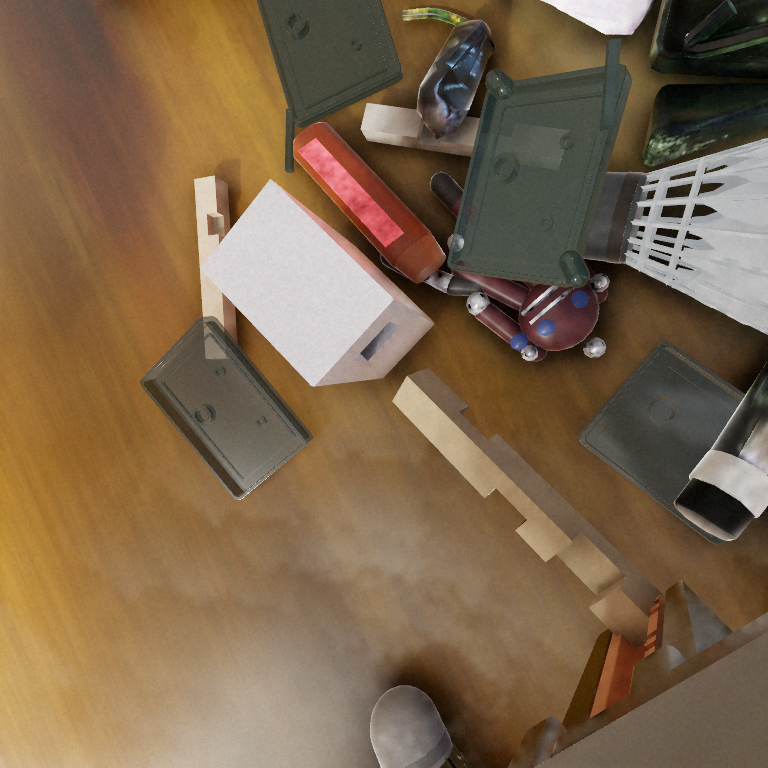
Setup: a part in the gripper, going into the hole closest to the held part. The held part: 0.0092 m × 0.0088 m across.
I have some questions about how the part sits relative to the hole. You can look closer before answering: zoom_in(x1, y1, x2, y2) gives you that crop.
zoom_in(290, 260, 510, 480)
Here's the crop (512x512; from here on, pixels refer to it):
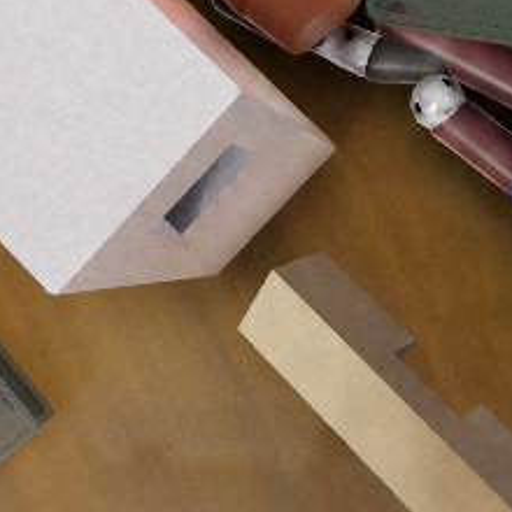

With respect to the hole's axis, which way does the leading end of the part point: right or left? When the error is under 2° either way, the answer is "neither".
neither

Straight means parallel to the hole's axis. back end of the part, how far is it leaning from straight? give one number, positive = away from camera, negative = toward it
-13°

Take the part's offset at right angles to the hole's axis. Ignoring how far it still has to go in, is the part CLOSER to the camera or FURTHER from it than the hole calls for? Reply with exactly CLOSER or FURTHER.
CLOSER

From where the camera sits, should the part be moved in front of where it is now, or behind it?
behind

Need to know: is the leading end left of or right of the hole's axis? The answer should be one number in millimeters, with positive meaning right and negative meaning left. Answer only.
-1.7

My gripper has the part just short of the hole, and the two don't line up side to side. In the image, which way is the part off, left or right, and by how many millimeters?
Left, 1.7 mm

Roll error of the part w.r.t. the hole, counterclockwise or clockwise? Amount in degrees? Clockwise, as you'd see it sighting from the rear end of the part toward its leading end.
29° counterclockwise
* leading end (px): (279, 289)
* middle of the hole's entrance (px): (204, 192)
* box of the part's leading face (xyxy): [237, 250, 322, 328]
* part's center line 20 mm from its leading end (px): (409, 419)
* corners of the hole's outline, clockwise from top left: (230, 143), (257, 153), (180, 235), (146, 234)
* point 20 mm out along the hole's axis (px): (324, 313)
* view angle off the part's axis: 71°
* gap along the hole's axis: 15.1 mm
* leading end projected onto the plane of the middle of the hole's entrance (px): (185, 194)
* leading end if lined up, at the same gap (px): (294, 282)
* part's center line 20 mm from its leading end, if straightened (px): (410, 420)
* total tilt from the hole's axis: 13°
